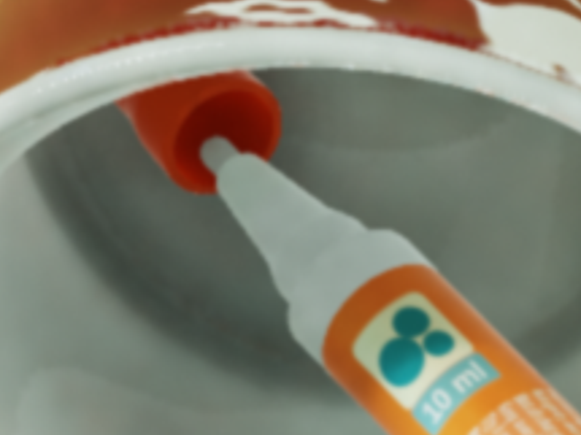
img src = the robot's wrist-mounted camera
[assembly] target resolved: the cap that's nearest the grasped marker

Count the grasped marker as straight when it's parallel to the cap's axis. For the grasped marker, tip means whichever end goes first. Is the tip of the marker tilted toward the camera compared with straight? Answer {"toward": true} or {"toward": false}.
{"toward": false}
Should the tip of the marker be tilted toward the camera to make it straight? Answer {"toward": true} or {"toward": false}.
{"toward": true}
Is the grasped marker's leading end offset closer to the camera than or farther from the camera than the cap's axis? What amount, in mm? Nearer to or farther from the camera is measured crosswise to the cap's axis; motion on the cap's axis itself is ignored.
Closer, 2.5 mm
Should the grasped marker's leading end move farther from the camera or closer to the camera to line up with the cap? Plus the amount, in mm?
Farther, 2.5 mm
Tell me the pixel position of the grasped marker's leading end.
(211, 146)
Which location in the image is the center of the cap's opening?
(224, 139)
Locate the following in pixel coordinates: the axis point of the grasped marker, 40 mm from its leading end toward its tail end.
(443, 383)
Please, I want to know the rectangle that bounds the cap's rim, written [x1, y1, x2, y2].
[174, 90, 273, 185]
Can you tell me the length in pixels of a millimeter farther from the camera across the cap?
6.5
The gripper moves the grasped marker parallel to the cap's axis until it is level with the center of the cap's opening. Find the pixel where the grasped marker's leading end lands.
(201, 137)
